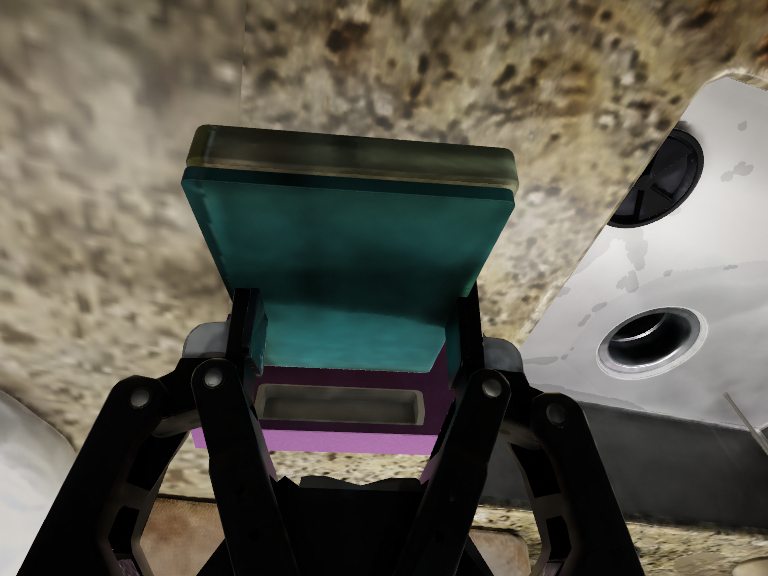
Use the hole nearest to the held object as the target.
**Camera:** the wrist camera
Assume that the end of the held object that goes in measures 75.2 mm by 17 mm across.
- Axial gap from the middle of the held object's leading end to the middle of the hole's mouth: 0.0382 m
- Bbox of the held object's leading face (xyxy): [260, 331, 430, 373]
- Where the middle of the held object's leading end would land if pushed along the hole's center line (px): [343, 403]
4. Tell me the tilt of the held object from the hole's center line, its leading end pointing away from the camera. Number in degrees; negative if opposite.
20.4
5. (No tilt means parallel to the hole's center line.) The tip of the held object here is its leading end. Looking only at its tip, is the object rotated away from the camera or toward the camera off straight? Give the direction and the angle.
Away from the camera, 20.4°
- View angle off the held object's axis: 21.5 deg
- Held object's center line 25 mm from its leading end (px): [348, 329]
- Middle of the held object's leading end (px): [347, 352]
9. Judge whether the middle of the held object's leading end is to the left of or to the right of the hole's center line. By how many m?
0.0008 m right
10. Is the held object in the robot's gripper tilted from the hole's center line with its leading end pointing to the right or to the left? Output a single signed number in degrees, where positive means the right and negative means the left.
0.9
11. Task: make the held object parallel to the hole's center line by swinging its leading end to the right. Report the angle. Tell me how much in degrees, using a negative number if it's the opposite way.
-0.9
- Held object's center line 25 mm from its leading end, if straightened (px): [351, 311]
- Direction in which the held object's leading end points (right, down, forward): [-0.09, 0.49, 0.87]
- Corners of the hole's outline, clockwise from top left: [265, 384], [416, 391], [419, 423], [258, 418]
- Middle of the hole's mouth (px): [341, 404]
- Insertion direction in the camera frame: [-0.11, 0.76, 0.64]
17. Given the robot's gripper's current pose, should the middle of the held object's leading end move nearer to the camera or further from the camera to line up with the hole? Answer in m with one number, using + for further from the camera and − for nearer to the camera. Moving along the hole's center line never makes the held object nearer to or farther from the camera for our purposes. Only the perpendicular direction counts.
-0.0003
